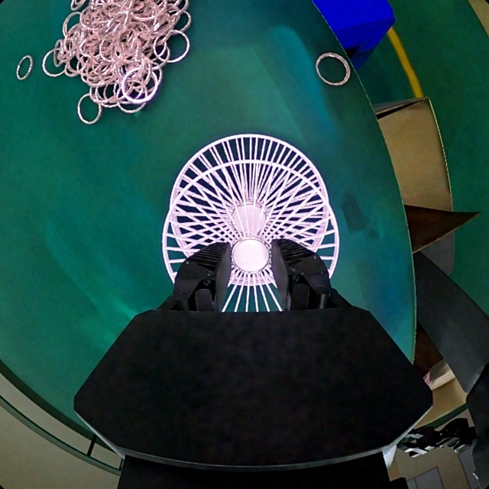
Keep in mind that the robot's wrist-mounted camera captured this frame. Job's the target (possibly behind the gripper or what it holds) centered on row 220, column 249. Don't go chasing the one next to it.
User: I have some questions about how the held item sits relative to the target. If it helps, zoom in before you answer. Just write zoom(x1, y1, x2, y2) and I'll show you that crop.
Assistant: zoom(150, 90, 410, 350)
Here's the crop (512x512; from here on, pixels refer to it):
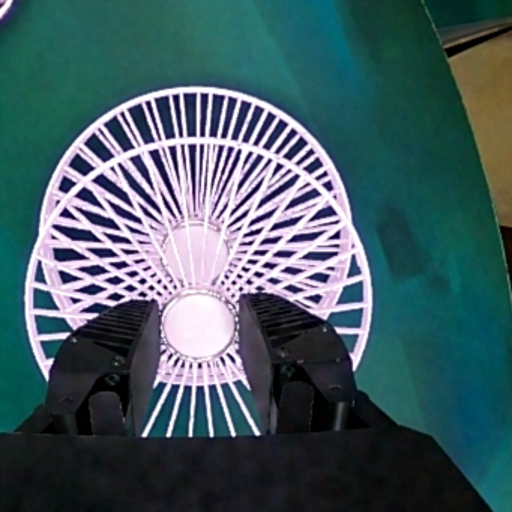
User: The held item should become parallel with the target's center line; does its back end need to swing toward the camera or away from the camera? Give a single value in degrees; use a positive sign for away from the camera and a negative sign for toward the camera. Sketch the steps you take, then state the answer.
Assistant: If it were straight, the held item would be seen about 27° from end-on
It's seen about 22° from end-on
Its back end leans 27 - 22 = 5° toward the camera, so its leading end points away from the camera
Answer: +5
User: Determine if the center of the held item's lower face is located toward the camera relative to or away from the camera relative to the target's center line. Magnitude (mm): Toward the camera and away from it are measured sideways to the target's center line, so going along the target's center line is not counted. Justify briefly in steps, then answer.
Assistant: Leading end at (198, 315), target at (196, 255)
Gap along the axis ≈ 19.0 mm
Pushed straight on, it lands at (198, 296)
Its miss has a component of 40.2 px away from the camera
Scale that way ≈ 2.13 px/mm
Offset = 40.2 / 2.13 = 18.9 mm
Answer: Away, 18.9 mm
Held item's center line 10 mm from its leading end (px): (199, 325)
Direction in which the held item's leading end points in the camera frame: [0.02, -0.35, 0.94]
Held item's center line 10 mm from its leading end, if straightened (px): (199, 327)
